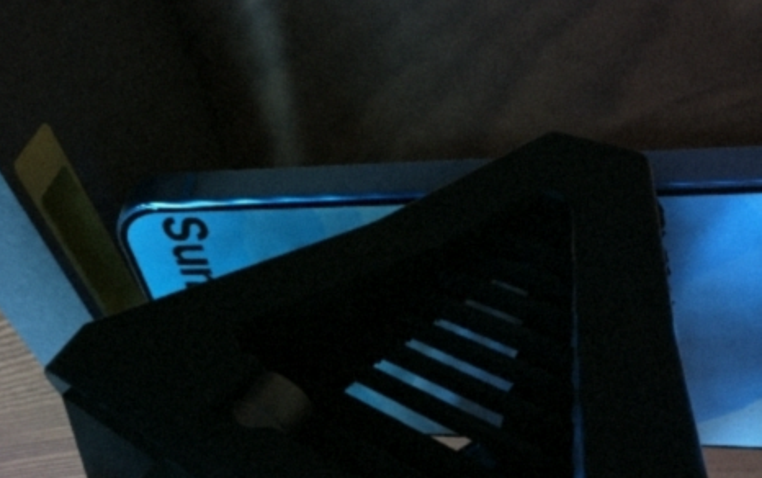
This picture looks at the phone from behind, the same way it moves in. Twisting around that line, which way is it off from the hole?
Counterclockwise.

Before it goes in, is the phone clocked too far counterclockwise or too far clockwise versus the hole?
counterclockwise

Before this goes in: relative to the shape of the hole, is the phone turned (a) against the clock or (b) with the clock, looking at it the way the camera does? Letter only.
a

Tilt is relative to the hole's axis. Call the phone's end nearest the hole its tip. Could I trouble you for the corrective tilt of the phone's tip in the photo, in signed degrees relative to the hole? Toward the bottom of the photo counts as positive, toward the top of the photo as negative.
-3.7°

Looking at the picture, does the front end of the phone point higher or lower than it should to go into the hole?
lower

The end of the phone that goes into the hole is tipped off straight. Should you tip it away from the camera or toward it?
away
